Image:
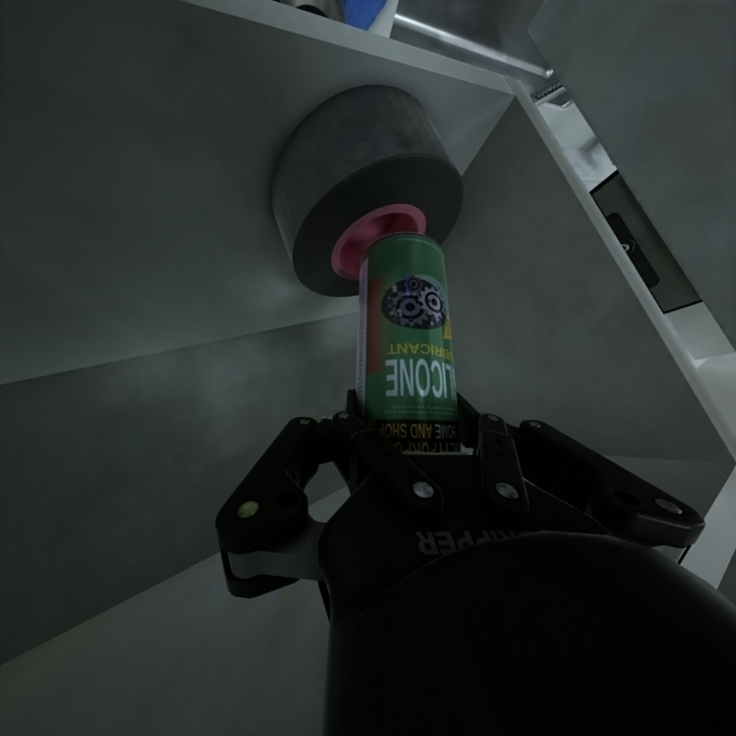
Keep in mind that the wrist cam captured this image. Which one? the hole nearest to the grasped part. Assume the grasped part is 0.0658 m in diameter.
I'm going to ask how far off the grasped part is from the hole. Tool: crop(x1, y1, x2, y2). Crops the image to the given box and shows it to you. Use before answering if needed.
crop(230, 90, 670, 530)
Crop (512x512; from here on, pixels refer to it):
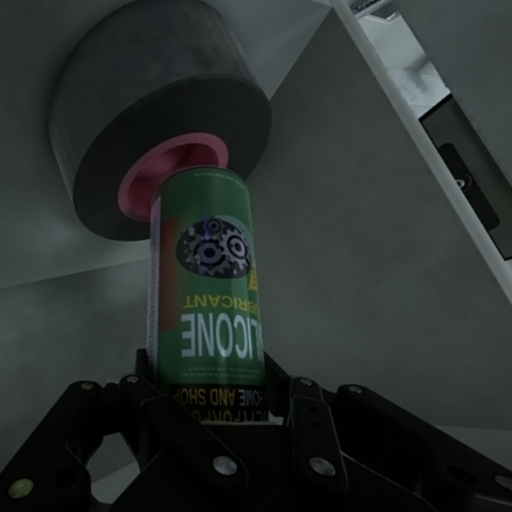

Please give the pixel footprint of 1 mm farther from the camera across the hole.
0.8

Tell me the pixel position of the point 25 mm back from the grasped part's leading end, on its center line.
(199, 234)

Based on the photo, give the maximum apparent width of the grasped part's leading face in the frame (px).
96

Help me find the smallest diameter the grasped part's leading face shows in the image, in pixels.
67

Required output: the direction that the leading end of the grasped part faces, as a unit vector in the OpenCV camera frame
[0.02, -0.96, 0.28]

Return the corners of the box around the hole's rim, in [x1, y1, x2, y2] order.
[127, 143, 218, 216]

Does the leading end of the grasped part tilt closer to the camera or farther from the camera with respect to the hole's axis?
Farther

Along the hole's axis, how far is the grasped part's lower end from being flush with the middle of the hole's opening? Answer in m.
0.0202 m

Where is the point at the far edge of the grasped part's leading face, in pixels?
(206, 230)

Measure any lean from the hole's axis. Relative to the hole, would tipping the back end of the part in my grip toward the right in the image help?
Yes

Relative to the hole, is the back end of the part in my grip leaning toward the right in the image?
No

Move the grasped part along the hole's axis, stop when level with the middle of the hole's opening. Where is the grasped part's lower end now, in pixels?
(188, 178)

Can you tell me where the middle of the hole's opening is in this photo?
(173, 185)

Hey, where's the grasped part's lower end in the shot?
(198, 203)
